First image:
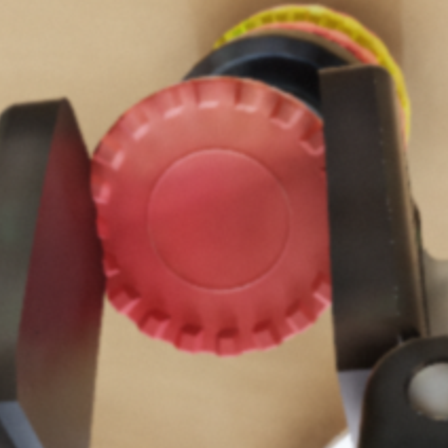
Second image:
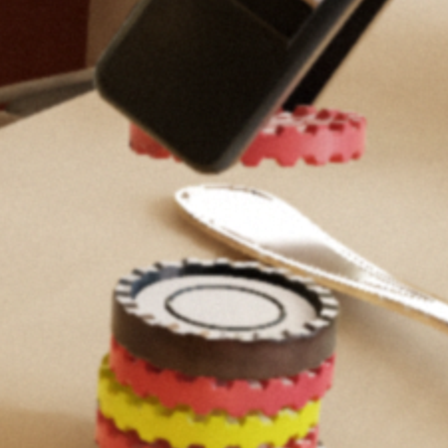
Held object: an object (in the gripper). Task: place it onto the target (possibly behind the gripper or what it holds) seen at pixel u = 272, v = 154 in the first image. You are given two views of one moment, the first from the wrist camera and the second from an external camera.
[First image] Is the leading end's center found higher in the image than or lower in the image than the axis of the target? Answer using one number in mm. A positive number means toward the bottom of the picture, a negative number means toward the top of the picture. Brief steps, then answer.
Leading end at (222, 213), target at (272, 154)
Gap along the axis ≈ 21.7 mm
Pushed straight on, it lands at (264, 165)
Its miss has a component of 11.1 px toward the bottom of the picture
Scale that way ≈ 7.25 px/mm
Offset = 11.1 / 7.25 = 1.5 mm
=> 1.5
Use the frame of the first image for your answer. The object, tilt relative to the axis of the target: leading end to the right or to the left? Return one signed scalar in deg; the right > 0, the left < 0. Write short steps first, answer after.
Leading end at (222, 213)
10 mm back along its center line: (211, 231)
If it were straight, that would be at (198, 241)
The difference has a component of 13.0 px to the right
At about 8.94 px/mm, that's 13.0 / 8.94 = 1.5 mm
Its tail end leans asin(1.5 / 10) = 9° that way, so its leading end points to the left
=> -9
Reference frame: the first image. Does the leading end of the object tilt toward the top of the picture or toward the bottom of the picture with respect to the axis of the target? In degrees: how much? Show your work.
Leading end at (222, 213)
10 mm back along its center line: (211, 231)
If it were straight, that would be at (198, 241)
The difference has a component of 10.0 px toward the top of the picture
At about 8.75 px/mm, that's 10.0 / 8.75 = 1.1 mm
Its tail end leans asin(1.1 / 10) = 6° that way, so its leading end points toward the bottom of the picture
=> Down, 6°
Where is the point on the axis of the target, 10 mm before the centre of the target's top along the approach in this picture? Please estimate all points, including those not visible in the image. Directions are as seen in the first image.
(255, 174)
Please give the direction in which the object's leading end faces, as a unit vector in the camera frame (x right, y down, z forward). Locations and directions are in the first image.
[0.10, -0.22, 0.97]
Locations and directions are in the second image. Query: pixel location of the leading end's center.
(246, 152)
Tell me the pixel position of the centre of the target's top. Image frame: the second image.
(226, 296)
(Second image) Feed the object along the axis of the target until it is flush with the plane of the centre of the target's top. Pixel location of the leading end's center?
(233, 300)
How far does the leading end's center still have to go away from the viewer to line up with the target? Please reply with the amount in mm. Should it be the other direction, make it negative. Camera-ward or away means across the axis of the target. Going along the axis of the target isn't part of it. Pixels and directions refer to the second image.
1.5
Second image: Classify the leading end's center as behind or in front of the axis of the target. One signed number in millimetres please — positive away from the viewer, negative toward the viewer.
-1.5
